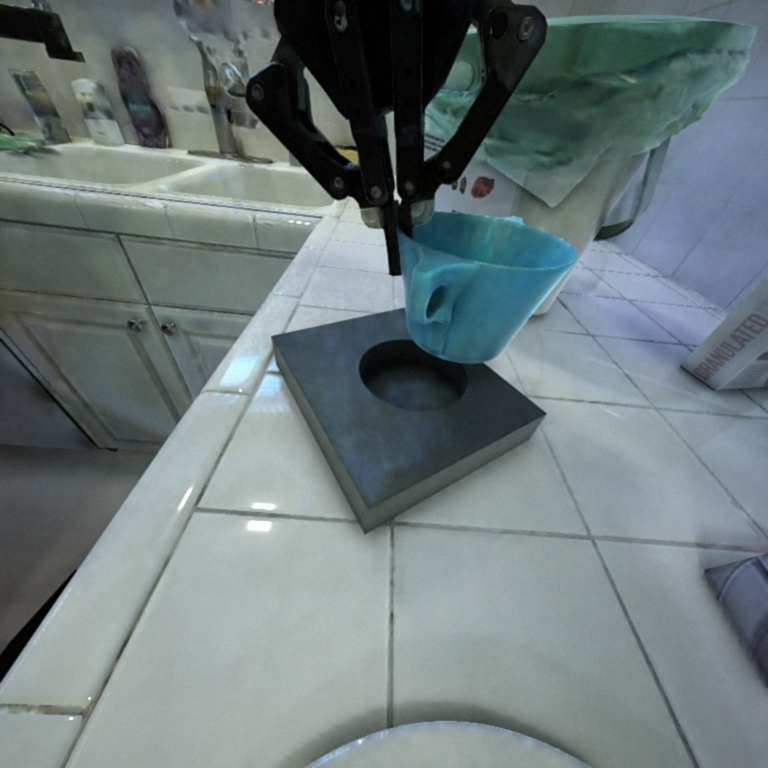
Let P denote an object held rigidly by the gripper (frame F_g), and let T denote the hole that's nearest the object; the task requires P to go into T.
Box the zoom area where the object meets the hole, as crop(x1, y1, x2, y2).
crop(250, 150, 530, 430)
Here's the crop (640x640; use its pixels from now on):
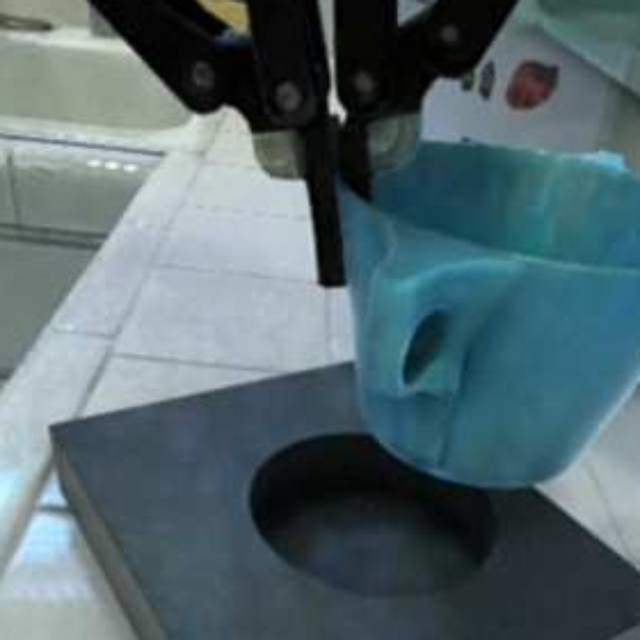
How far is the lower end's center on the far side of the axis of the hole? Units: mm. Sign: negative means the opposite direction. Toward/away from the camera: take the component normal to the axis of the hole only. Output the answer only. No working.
20.3
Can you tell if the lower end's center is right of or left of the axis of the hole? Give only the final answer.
right
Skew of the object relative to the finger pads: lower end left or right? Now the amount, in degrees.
left, 14°
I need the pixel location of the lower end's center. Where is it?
(467, 423)
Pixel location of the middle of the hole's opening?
(373, 503)
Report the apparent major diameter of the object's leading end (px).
223 px
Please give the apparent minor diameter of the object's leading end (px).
113 px
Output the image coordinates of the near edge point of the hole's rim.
(345, 590)
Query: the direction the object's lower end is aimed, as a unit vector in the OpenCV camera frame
[-0.10, 0.74, 0.67]
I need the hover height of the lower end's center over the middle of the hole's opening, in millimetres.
23.4 mm
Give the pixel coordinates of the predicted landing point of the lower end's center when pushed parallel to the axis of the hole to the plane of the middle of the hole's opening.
(449, 483)
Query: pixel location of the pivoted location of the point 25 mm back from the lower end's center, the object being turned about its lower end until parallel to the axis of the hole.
(490, 348)
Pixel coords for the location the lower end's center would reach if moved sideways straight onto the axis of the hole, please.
(386, 442)
